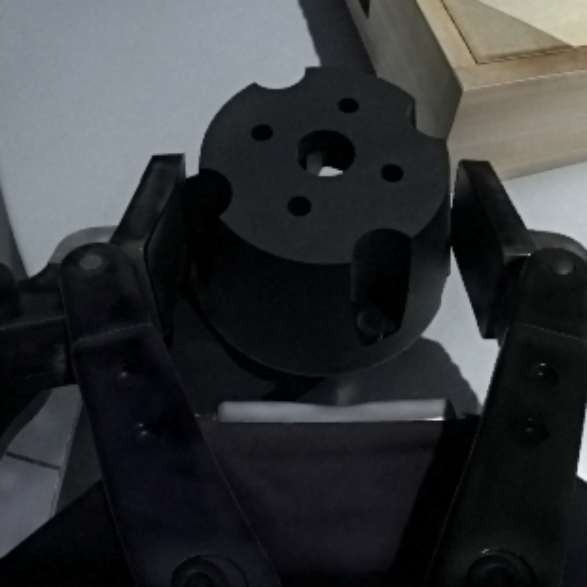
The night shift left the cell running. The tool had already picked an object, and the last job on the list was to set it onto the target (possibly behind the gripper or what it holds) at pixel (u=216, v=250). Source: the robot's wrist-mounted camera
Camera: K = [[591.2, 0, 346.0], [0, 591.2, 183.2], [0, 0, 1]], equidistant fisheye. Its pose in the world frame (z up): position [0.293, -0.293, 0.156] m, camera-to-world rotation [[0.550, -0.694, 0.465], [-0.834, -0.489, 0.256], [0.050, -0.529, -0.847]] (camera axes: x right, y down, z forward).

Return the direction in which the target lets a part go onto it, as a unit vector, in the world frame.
[0.00, 0.00, -1.00]
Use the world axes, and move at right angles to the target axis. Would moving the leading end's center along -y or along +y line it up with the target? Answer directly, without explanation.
+y
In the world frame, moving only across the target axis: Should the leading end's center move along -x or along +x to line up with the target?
-x
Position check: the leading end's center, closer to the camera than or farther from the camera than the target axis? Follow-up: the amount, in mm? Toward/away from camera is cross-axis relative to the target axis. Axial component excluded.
Closer, 5.8 mm
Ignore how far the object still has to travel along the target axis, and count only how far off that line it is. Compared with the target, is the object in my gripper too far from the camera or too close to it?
It's too close to the camera.
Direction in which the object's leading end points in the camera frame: [-0.06, 0.59, 0.81]
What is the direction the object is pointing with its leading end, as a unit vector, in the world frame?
[-0.06, -0.03, -1.00]
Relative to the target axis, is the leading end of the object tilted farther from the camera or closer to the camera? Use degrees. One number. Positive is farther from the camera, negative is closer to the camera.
-4
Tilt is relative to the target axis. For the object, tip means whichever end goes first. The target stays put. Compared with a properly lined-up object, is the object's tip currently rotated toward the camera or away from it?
The tip is rotated 4° toward the camera.
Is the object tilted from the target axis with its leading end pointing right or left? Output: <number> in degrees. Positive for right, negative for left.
-1
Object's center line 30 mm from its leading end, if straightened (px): x=322, y=184
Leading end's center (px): x=320, y=251
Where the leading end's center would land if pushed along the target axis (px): x=320, y=256
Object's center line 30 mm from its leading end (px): x=324, y=175
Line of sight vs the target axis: 27°
